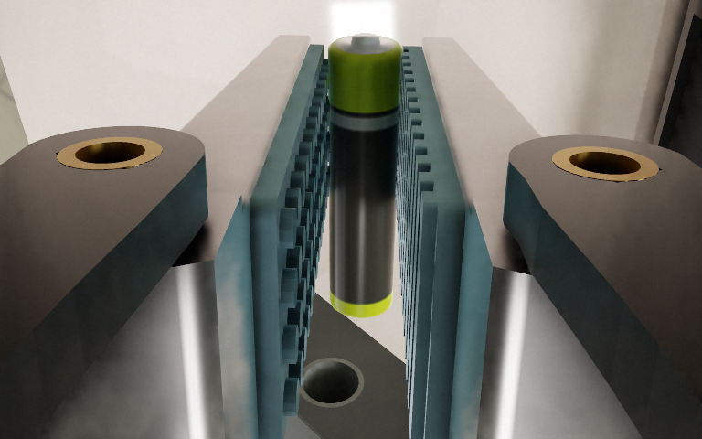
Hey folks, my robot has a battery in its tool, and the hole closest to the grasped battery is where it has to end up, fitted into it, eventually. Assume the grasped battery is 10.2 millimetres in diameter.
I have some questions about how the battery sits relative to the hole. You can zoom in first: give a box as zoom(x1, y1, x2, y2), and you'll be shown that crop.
zoom(170, 29, 580, 439)
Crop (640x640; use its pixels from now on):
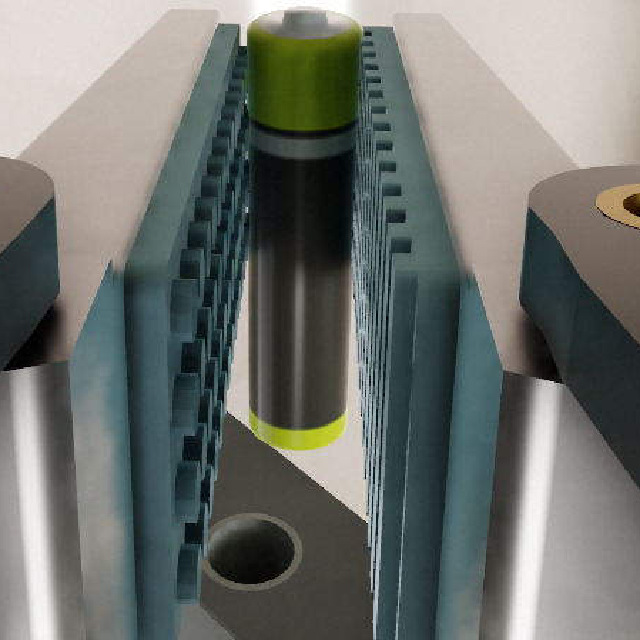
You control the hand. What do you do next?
Swing the battery's rear end 4° to the near side, pivoting on its leading end. Move the battery 6 mm left and 9 mm to the far side. Then slide it straight in.
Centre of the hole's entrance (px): (250, 550)
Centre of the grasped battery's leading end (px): (297, 425)
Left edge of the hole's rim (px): (206, 551)
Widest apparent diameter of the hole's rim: 88 px
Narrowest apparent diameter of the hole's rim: 65 px
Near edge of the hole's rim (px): (250, 584)
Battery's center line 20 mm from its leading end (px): (300, 257)
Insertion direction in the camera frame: [0.00, 0.82, 0.58]
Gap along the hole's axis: 29 mm
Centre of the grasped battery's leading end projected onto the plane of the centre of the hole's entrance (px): (296, 609)
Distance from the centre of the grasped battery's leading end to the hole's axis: 11 mm
